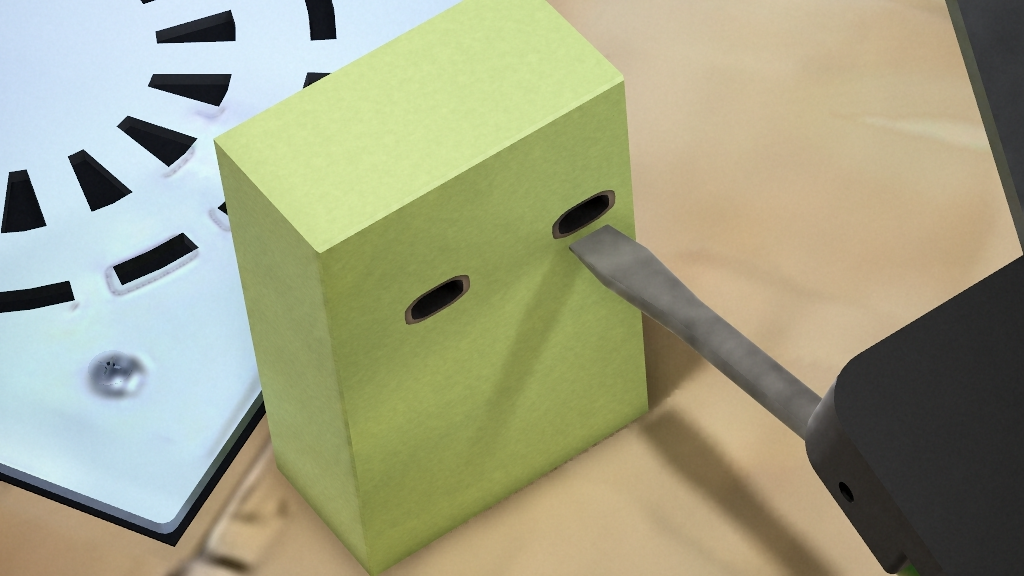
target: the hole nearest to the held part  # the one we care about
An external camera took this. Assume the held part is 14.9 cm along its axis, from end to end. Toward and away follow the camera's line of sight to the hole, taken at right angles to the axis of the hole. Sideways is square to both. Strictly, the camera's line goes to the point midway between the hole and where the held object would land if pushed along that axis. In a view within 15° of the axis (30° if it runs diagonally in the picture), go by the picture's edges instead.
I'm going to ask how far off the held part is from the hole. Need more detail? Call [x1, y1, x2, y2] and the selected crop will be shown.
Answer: [520, 160, 750, 390]
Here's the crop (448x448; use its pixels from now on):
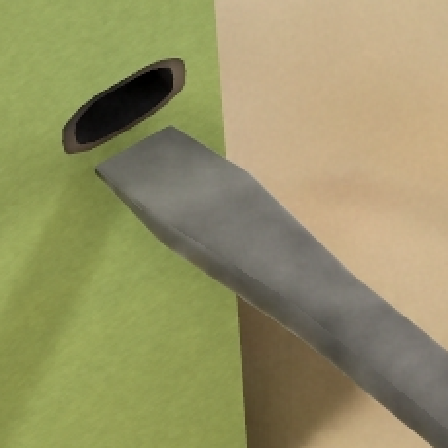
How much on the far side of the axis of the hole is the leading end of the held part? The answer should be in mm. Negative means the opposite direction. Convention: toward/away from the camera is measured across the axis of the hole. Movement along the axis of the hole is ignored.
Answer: +2
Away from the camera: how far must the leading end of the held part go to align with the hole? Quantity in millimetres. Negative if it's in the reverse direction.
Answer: -2
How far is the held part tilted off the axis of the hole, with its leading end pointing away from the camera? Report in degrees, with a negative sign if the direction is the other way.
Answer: +12
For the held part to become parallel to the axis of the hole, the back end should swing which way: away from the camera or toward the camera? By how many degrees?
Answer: away, 12°
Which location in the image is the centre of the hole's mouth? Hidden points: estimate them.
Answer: (124, 105)
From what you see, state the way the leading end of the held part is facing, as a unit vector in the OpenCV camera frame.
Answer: [-0.53, -0.45, 0.71]
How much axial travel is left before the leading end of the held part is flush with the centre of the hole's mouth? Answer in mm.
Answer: 2 mm
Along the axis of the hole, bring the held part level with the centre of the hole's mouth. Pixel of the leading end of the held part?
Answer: (115, 131)
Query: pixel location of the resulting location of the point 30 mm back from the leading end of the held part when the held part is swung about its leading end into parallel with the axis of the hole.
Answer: (372, 391)
